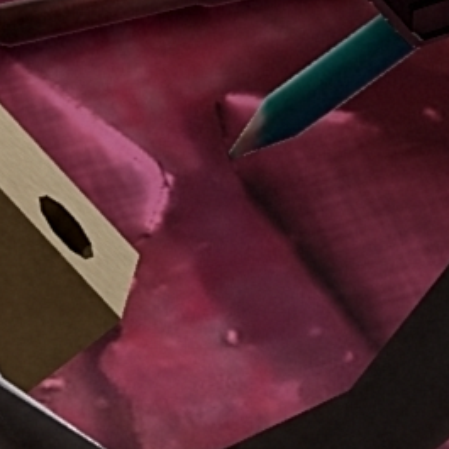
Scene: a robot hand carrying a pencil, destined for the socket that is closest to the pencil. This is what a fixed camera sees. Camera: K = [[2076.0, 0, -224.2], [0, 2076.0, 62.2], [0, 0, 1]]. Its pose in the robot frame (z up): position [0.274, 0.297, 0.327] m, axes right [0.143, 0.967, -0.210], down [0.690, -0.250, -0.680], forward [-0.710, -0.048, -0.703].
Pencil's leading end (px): (231, 155)
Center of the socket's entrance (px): (66, 227)
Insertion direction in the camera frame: [-0.68, 0.62, 0.38]
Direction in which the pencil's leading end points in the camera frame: [-0.72, 0.59, 0.35]
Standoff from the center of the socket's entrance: 28.2 mm
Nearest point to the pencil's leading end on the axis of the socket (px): (205, 115)
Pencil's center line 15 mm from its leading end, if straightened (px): (310, 92)
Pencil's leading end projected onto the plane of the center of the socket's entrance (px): (89, 267)

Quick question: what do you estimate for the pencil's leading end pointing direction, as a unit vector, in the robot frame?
[0.06, -0.86, -0.50]

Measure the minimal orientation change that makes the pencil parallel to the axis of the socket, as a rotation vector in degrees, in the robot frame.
[3, 0, 0]

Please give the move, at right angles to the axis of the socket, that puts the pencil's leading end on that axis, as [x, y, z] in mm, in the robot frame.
[-7.4, -1.6, 1.6]

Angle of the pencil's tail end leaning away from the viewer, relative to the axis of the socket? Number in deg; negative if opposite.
2.2

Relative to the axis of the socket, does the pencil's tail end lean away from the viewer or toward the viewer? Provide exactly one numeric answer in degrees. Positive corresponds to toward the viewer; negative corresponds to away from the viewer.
-2.2

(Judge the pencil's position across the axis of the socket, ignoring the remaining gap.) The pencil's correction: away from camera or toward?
Away from the camera.

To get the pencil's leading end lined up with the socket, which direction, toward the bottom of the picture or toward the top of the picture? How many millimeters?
7.0 mm up

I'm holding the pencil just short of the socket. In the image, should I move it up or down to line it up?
up

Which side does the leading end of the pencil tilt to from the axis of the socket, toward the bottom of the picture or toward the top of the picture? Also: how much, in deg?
2.3° up

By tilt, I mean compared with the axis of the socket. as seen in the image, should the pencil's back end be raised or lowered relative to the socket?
it should be raised.
